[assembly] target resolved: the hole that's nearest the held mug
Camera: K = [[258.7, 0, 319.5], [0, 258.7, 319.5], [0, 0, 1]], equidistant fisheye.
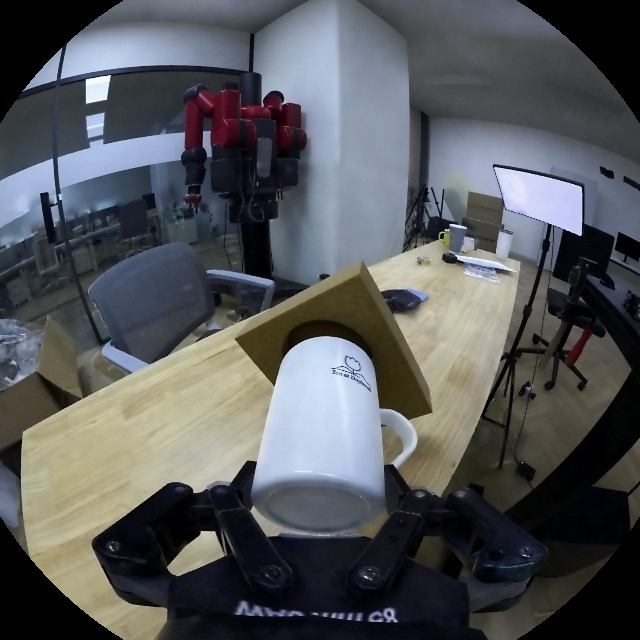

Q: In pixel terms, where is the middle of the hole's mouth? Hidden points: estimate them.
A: [326, 359]
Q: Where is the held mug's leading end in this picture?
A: [326, 379]
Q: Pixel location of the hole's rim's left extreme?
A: [282, 346]
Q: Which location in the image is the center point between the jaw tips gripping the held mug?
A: [320, 473]
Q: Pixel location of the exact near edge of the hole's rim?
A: [336, 321]
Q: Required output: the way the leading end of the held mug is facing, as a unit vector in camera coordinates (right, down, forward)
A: [0.06, -0.34, 0.94]
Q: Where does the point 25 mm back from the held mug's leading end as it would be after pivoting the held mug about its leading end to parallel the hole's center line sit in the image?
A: [321, 400]
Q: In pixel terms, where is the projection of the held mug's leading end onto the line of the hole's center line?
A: [321, 377]
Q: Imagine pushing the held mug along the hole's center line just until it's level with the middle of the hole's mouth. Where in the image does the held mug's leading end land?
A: [331, 361]
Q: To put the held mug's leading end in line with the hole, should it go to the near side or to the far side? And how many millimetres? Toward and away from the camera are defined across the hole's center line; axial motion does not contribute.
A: 0.8 mm to the near side
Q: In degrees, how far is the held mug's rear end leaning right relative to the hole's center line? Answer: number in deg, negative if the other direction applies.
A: 6.0
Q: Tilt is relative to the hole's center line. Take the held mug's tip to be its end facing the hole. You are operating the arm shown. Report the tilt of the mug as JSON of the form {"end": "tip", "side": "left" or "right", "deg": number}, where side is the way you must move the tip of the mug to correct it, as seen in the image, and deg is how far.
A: {"end": "tip", "side": "right", "deg": 6.0}
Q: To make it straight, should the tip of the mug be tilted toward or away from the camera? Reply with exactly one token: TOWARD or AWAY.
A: TOWARD
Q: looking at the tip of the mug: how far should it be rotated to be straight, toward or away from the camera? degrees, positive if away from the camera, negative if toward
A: -12.0°
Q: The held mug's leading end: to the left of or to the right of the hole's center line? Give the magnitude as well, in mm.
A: 5.5 mm right
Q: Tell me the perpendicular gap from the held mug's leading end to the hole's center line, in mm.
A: 5.6
